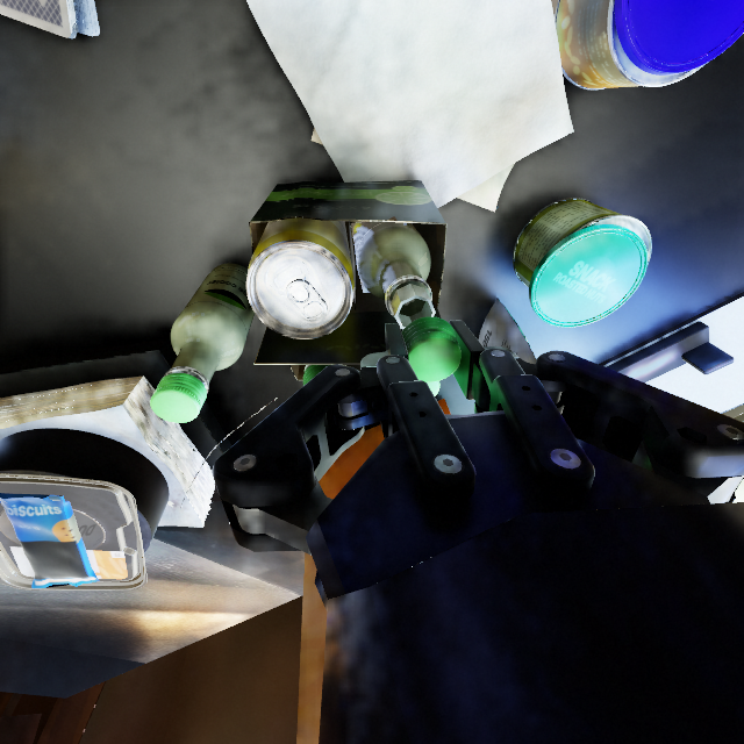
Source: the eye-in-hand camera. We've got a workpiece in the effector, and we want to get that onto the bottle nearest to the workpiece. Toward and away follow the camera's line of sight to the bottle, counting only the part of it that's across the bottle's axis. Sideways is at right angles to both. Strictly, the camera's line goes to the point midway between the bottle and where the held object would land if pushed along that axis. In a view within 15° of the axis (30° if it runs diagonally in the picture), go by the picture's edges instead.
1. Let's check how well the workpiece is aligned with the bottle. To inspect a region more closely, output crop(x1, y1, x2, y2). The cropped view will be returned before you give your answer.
crop(360, 260, 480, 380)
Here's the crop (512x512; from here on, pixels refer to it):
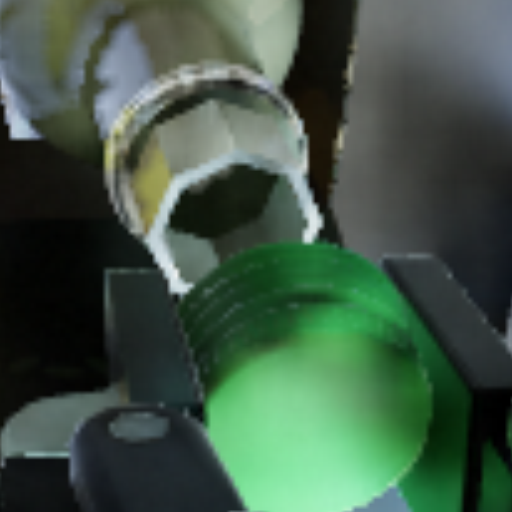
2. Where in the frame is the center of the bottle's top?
(234,232)
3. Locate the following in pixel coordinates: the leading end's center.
(280,334)
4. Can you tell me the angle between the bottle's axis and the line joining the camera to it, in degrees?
31°
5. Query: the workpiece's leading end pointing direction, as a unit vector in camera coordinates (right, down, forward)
[-0.05, -0.66, 0.75]
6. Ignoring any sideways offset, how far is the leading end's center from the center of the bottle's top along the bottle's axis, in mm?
19.3 mm
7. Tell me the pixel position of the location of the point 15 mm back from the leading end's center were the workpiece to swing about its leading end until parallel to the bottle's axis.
(314,413)
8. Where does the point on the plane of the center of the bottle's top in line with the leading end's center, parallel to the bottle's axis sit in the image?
(243,247)
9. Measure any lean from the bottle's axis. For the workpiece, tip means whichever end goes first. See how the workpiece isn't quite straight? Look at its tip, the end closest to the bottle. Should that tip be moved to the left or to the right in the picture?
Left
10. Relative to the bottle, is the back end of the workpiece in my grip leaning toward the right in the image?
No
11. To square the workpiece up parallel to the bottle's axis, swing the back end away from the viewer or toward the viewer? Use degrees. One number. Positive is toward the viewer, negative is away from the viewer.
3
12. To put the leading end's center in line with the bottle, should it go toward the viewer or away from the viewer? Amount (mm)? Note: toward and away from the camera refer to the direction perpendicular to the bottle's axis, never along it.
Toward, 2.4 mm
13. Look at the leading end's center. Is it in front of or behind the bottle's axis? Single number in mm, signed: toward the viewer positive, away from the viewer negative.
-2.4
